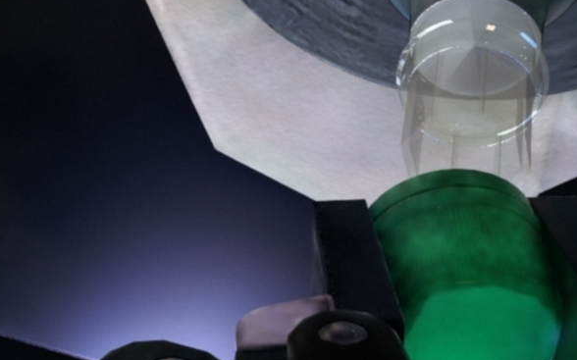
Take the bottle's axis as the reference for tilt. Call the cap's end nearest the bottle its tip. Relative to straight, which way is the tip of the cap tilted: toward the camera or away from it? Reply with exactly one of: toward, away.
away

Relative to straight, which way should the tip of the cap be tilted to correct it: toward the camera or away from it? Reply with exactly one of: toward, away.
toward

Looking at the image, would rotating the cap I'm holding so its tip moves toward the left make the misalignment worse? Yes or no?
Yes

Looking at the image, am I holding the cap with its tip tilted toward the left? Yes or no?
Yes

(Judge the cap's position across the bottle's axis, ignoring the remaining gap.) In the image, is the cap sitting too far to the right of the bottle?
No

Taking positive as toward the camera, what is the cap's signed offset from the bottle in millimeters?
+8.2 mm

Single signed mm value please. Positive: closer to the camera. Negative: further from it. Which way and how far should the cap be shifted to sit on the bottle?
-8.2

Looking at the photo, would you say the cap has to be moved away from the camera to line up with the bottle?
Yes
